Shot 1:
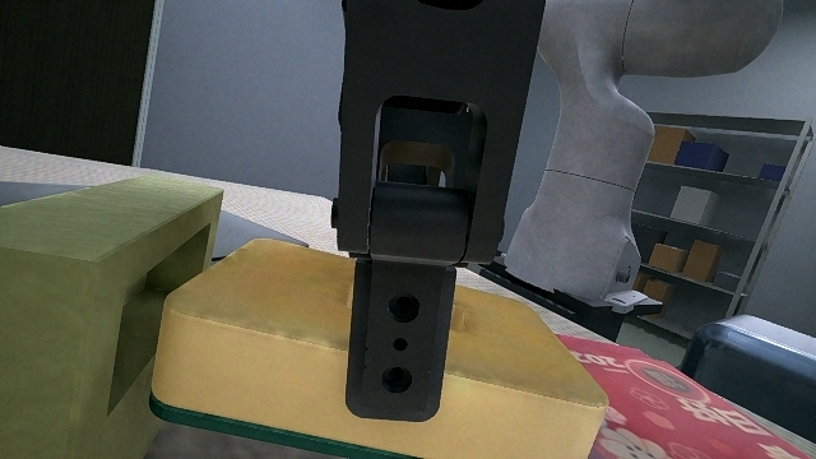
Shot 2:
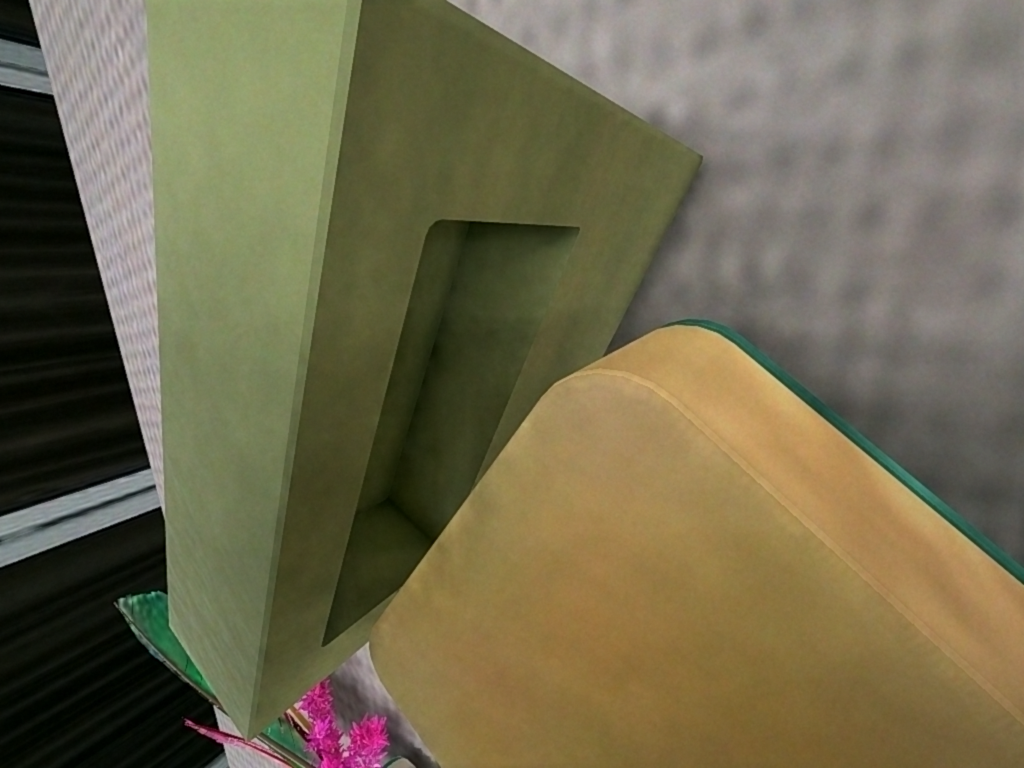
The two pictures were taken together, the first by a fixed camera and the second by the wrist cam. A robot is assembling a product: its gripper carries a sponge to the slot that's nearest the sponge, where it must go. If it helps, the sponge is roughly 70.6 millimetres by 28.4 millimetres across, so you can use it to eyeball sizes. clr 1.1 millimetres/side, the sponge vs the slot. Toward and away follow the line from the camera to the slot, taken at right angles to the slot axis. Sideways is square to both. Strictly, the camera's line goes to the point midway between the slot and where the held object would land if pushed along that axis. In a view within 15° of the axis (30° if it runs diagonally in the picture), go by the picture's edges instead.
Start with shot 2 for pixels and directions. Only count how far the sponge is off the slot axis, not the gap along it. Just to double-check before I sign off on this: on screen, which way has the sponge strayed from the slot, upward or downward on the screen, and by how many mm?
Upward, 1 mm

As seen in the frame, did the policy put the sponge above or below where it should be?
Above

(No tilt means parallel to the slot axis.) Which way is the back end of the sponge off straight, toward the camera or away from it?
Away from the camera, by 8°.

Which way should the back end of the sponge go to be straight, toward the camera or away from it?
Toward the camera, by 8°.

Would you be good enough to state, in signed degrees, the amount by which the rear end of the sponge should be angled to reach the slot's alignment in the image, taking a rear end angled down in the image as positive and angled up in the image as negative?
-8°
